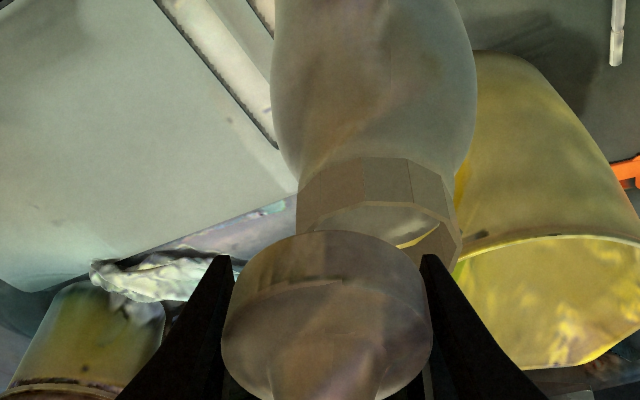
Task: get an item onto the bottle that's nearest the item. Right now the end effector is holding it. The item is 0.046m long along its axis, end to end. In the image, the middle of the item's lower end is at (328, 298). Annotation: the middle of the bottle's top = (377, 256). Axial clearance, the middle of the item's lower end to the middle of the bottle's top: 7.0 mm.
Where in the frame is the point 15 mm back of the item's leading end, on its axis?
(330, 349)
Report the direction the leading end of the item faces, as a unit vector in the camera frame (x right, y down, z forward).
[-0.02, -0.57, 0.82]
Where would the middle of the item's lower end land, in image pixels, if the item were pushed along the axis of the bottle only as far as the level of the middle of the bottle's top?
(327, 273)
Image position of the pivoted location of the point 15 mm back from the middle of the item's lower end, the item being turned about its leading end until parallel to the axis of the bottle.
(329, 358)
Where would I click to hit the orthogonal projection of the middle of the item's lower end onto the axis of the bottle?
(379, 282)
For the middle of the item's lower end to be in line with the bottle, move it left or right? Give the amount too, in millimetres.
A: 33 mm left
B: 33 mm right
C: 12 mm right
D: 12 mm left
C
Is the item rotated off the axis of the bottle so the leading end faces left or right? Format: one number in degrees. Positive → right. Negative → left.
-1
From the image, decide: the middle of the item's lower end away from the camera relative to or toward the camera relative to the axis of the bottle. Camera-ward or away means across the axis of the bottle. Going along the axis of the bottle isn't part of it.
away
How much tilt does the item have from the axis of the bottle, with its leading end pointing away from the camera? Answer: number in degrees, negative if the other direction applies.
13
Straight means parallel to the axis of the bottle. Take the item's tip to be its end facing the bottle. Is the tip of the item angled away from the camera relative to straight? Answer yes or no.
yes
